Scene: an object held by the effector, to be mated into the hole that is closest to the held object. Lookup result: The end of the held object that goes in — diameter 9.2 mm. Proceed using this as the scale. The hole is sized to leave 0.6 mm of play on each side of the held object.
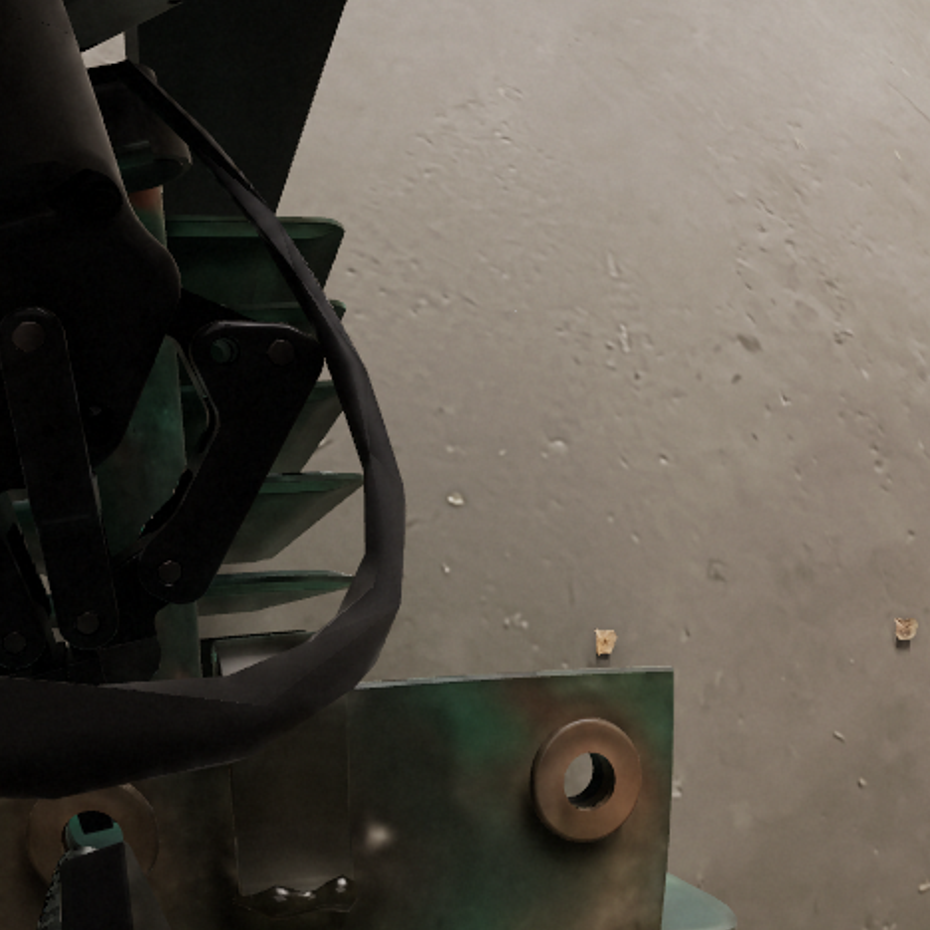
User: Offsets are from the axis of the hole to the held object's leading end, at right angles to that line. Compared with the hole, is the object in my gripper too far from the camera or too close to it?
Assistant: It's too close to the camera.
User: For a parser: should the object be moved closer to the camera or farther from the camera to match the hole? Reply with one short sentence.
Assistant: It should be moved farther from the camera.
